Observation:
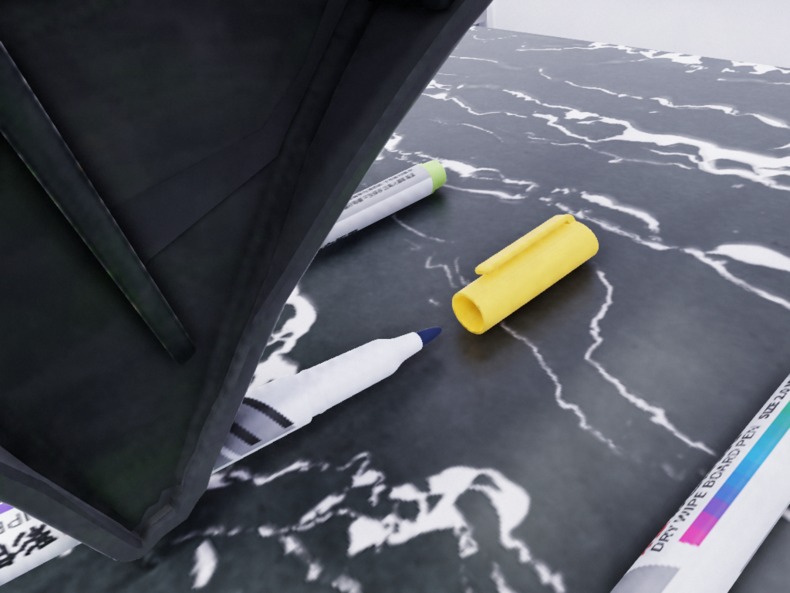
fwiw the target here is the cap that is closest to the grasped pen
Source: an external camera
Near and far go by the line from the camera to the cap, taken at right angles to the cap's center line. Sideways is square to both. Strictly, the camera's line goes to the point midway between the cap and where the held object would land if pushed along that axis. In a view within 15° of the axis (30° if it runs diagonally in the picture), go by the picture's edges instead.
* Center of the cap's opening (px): (468, 313)
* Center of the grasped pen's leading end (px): (441, 328)
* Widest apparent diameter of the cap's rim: 41 px
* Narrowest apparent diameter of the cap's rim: 22 px
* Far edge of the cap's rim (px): (459, 319)
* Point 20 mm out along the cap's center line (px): (401, 360)
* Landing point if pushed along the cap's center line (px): (462, 314)
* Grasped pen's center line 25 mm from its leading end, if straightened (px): (352, 389)

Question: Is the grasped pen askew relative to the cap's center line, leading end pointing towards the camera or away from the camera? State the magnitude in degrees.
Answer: 9 deg away

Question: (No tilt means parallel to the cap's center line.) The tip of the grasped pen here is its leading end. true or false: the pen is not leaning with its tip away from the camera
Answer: false

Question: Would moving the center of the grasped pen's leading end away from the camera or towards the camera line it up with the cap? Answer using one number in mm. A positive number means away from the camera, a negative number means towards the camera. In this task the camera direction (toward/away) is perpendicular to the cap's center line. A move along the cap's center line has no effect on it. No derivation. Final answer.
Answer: -2

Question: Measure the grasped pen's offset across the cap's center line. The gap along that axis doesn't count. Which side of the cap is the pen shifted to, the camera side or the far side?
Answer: The far side, 2 mm.

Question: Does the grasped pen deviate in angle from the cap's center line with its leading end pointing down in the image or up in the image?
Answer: Down
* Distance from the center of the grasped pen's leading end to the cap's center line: 2 mm
